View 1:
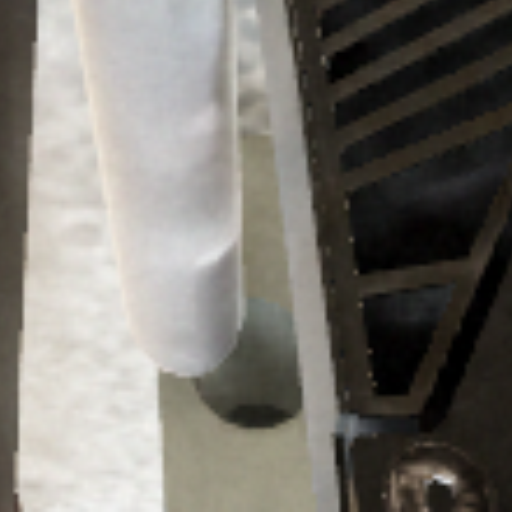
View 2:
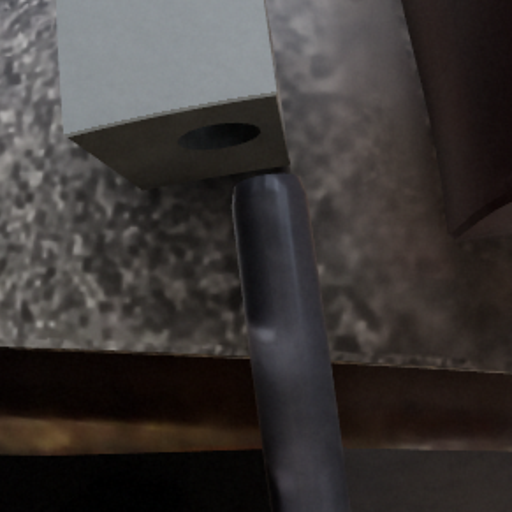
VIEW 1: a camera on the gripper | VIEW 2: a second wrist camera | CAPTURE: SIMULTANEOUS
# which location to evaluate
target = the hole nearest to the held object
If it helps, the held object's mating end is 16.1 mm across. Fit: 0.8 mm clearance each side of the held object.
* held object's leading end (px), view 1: (185, 321)
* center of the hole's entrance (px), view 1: (253, 361)
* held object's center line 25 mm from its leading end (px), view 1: (176, 229)
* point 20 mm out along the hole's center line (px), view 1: (248, 285)
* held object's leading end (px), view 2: (267, 183)
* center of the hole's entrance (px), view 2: (218, 137)
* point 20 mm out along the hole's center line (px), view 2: (230, 227)
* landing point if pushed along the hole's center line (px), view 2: (260, 130)
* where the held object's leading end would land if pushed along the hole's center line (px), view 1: (190, 365)
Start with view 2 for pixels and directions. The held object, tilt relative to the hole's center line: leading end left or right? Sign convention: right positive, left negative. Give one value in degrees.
1
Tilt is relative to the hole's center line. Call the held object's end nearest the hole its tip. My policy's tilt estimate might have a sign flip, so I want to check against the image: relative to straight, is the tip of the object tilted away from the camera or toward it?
The tip is tilted away from the camera.
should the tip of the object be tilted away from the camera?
no
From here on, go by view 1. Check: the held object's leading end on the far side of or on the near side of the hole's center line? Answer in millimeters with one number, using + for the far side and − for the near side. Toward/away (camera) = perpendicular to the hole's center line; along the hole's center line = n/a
-0.1
